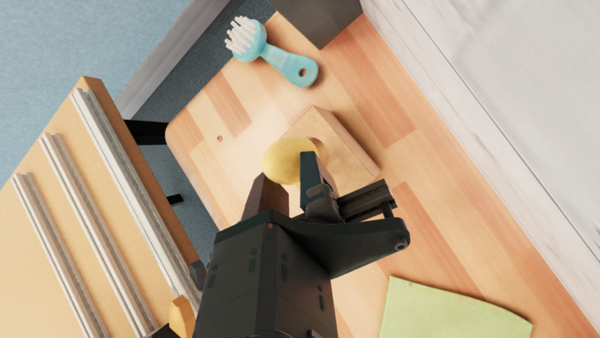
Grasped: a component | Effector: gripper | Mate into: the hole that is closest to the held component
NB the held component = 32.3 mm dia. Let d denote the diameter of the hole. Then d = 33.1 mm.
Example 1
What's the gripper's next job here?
Swing the component's tail end 3 degrees away from the viewer, pivoting on its leading end. Shift the component 3.0 mm away from the viewer. Then push it straight in.
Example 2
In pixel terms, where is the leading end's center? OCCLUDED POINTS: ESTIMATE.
[296, 159]
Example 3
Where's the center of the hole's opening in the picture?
[308, 157]
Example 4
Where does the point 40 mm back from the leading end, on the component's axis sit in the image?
[271, 164]
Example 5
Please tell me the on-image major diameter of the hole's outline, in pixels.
42 px
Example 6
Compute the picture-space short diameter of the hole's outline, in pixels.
39 px
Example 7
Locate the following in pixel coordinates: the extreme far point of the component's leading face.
[274, 163]
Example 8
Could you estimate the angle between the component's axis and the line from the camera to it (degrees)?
20 degrees
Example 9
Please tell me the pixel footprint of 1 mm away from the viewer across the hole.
1.2
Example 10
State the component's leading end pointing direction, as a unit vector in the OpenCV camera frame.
[0.32, -0.09, 0.94]
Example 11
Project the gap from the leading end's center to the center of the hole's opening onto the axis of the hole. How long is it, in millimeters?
32.0 mm
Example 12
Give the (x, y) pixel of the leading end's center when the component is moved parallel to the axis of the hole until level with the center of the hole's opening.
[311, 156]
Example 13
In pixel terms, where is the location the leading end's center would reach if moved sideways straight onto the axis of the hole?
[292, 160]
